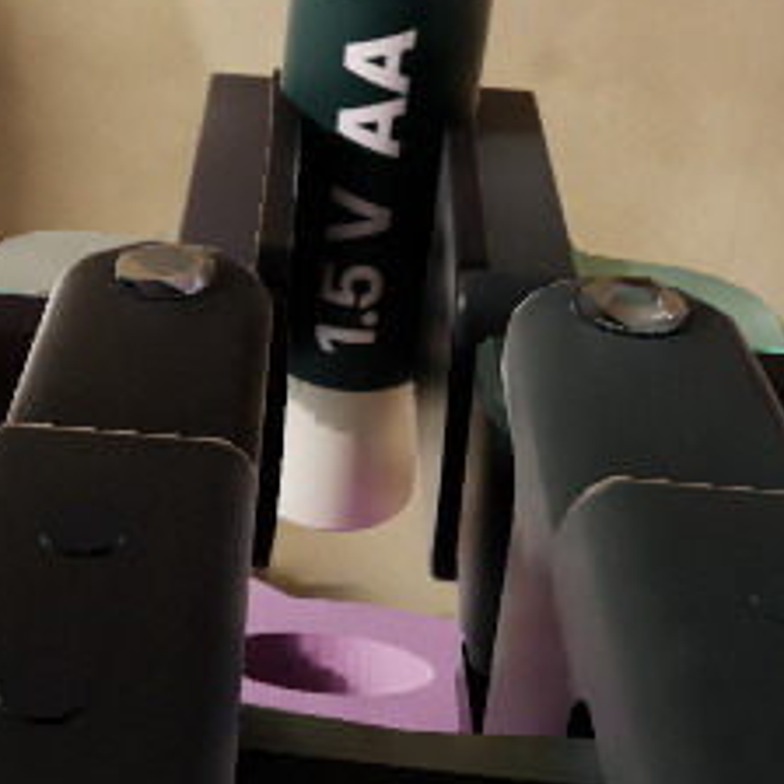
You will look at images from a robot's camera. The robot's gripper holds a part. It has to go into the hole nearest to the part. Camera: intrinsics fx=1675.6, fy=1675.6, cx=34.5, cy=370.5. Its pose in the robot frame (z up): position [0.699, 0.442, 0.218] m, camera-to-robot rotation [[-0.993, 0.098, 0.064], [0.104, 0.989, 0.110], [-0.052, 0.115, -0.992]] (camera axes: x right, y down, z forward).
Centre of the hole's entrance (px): (322, 661)
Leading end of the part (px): (327, 492)
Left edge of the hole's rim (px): (214, 651)
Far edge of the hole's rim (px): (324, 633)
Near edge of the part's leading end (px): (322, 544)
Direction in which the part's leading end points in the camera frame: [0.01, 0.80, 0.59]
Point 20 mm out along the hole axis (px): (336, 443)
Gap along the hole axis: 16.5 mm
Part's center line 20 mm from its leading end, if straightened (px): (343, 261)

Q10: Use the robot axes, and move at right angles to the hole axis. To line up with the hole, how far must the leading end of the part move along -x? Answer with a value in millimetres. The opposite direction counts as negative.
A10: +1.1

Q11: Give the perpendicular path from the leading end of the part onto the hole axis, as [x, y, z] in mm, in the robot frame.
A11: [-1.1, 0.2, -5.0]

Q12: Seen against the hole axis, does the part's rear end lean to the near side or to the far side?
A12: Near side

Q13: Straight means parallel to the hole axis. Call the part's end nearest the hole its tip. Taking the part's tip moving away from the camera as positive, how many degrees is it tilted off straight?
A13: 30°

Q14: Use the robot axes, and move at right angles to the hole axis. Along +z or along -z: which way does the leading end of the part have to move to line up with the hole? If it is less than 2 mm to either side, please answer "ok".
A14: -z

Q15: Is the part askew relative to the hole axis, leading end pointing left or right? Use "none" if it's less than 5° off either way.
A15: none

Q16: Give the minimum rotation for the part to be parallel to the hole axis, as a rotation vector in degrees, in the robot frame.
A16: [30, -4, -1]

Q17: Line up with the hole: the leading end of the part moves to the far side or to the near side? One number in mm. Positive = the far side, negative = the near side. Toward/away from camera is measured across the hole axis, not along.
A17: +5.1
